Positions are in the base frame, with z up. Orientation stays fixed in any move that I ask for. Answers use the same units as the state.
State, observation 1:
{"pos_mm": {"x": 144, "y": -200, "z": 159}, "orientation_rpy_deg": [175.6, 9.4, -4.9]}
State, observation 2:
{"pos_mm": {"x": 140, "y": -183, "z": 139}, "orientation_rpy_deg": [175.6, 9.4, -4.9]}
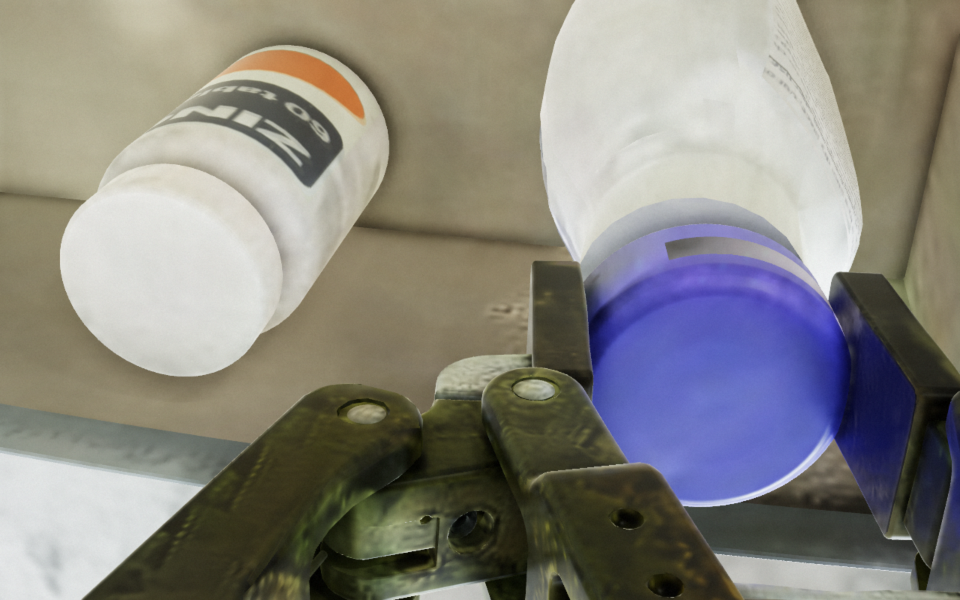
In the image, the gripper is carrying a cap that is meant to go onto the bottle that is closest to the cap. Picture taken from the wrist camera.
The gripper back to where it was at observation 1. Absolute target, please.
{"x": 144, "y": -200, "z": 159}
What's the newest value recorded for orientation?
[175.6, 9.4, -4.9]
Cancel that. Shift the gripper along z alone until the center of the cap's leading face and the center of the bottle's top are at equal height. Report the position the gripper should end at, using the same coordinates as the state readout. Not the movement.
{"x": 140, "y": -183, "z": 133}
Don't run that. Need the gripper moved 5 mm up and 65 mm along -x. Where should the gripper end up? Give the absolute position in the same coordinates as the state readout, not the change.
{"x": 75, "y": -183, "z": 144}
